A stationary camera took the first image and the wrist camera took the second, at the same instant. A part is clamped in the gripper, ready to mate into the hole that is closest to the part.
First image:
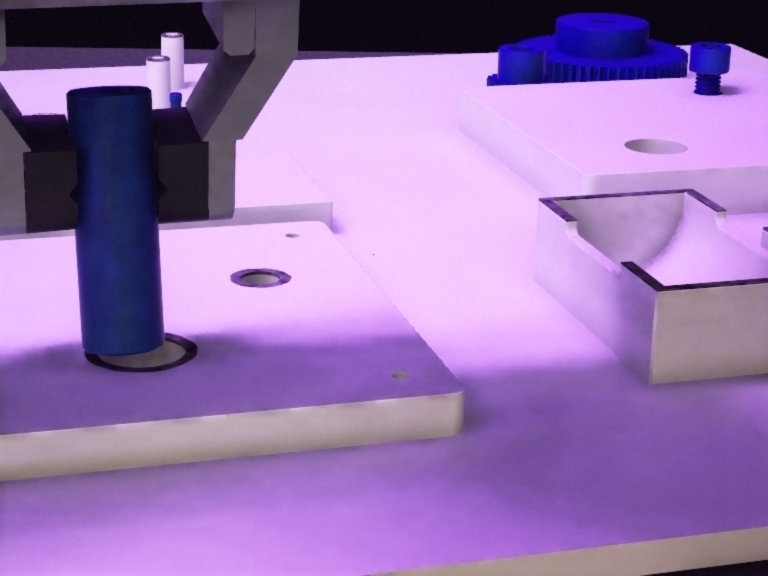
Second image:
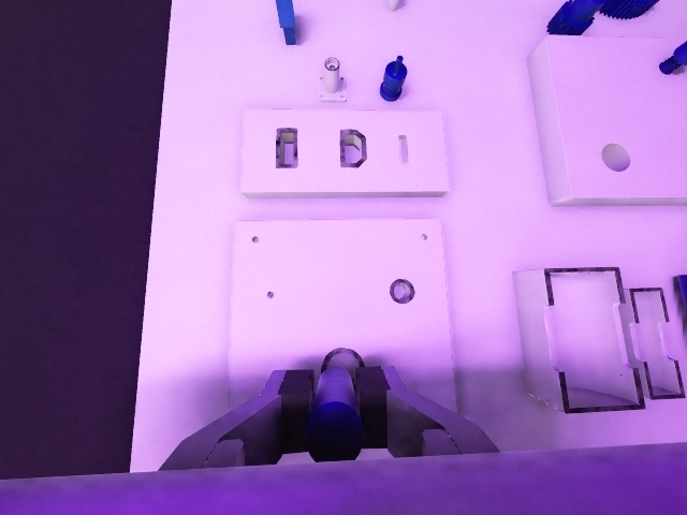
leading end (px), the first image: [123, 346]
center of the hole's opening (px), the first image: [141, 351]
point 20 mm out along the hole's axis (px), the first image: [139, 253]
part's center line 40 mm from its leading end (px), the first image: [111, 137]
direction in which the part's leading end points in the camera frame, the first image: [0.02, 0.98, 0.21]
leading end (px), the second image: [335, 383]
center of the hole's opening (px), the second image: [343, 371]
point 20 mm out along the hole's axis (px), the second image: [345, 389]
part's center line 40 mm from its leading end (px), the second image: [335, 420]
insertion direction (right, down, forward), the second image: [-0.05, 0.13, 0.99]
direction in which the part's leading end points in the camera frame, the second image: [-0.03, 0.26, 0.97]
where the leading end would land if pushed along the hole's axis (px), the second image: [335, 380]
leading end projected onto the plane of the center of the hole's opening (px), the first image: [124, 361]
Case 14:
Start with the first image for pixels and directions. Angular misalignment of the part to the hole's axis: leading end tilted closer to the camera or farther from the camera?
closer
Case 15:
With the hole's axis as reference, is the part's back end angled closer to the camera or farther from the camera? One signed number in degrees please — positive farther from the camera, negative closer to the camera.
7
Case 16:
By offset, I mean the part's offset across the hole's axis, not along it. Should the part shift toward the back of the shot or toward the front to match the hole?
Toward the back
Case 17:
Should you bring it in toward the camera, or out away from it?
Out away from it
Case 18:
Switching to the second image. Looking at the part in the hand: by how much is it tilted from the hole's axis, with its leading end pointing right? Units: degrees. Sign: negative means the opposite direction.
0
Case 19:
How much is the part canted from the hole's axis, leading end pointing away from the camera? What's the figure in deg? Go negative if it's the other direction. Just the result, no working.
7
